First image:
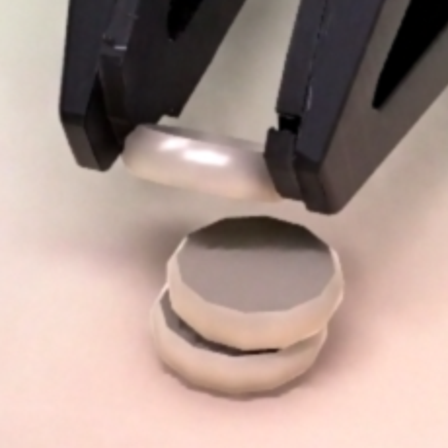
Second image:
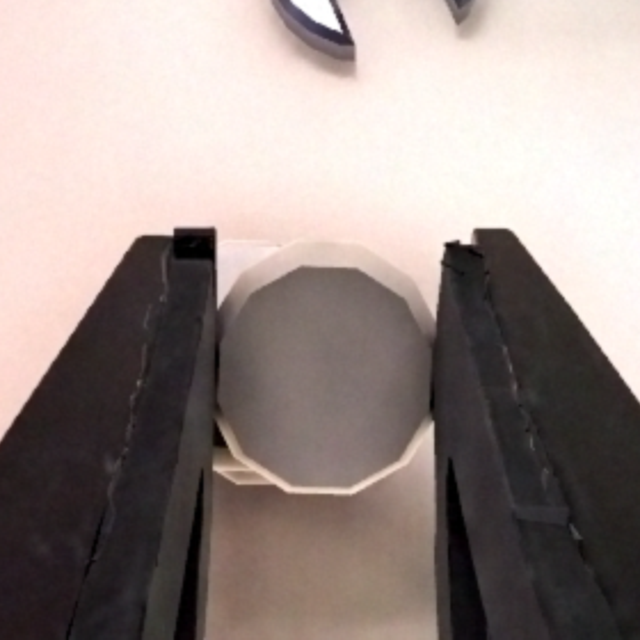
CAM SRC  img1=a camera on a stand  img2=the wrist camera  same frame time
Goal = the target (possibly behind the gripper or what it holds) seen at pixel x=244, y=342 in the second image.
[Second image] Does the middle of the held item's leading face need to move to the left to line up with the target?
Yes
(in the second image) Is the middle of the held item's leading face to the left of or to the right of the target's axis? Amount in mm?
5.5 mm right
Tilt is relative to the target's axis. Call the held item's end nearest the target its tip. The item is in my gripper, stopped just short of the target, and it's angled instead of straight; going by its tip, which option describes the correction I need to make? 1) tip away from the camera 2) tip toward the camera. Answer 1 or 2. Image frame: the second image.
2
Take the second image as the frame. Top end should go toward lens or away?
away
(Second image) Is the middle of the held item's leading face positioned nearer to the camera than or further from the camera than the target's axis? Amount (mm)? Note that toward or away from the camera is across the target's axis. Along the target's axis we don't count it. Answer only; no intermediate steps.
3.3 mm nearer
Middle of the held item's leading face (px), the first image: [207, 186]
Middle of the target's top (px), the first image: [256, 263]
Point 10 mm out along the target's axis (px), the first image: [260, 176]
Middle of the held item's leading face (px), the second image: [323, 355]
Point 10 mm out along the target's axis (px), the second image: [235, 294]
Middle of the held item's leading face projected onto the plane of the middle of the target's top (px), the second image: [325, 378]
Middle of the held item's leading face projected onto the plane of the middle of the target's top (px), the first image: [205, 233]
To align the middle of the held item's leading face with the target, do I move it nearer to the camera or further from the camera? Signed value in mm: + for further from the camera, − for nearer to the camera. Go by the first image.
-4.3
